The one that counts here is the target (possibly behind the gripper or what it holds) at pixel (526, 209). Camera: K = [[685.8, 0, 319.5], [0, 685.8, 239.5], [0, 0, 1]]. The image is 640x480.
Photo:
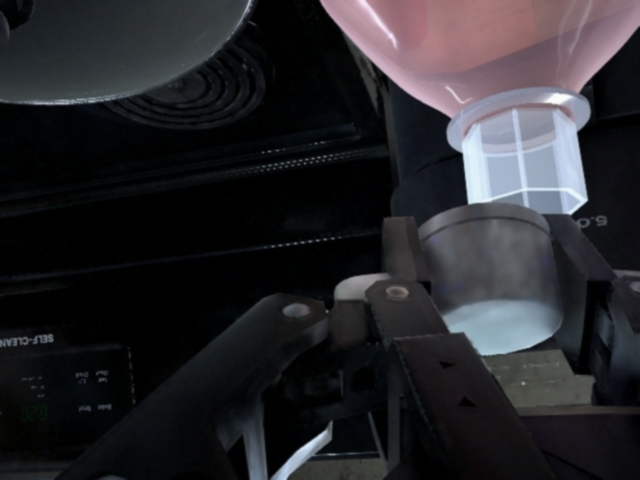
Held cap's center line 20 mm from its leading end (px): [490, 315]
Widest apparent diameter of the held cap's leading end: 139 px
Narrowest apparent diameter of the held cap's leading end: 72 px
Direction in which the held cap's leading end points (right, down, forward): [0.00, -0.84, 0.55]
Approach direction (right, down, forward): [-0.04, -0.94, 0.33]
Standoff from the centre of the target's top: 0.0060 m
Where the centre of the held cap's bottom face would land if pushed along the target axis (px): [475, 215]
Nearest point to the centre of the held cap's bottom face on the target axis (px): [530, 233]
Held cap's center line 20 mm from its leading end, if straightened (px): [488, 322]

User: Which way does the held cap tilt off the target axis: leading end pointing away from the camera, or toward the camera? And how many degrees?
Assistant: Away, 14 degrees

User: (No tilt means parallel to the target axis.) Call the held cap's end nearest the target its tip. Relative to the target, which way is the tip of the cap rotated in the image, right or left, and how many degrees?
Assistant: Left, 2 degrees

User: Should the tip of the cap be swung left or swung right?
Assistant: It should be swung right.
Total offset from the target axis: 0.0117 m
